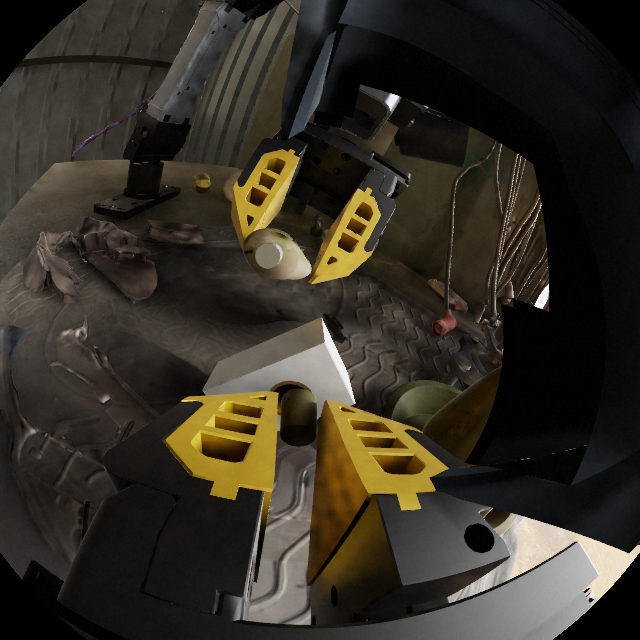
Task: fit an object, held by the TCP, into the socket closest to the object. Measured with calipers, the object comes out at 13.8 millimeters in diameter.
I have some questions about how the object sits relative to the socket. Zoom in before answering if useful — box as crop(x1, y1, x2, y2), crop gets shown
crop(240, 330, 350, 440)
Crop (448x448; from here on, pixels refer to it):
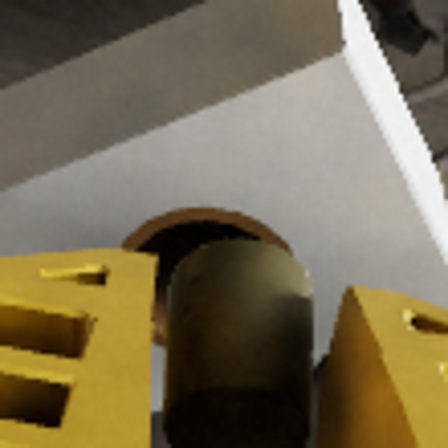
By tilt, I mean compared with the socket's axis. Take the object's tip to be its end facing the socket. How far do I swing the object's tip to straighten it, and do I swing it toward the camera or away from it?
5.4°, away from the camera
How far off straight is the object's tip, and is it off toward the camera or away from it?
5.4°, toward the camera
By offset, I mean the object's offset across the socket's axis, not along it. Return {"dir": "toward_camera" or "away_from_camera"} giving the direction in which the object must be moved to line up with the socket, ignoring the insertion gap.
{"dir": "away_from_camera"}
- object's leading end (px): (241,290)
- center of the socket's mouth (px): (206,286)
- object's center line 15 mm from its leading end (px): (237,407)
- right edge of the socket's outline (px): (287,291)
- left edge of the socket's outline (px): (125,280)
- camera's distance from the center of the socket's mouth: 11.4 cm
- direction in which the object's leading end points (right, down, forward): [-0.04, -0.44, 0.90]
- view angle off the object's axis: 42.9°
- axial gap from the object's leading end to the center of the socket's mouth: 5.4 mm
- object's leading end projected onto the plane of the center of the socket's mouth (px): (242,257)
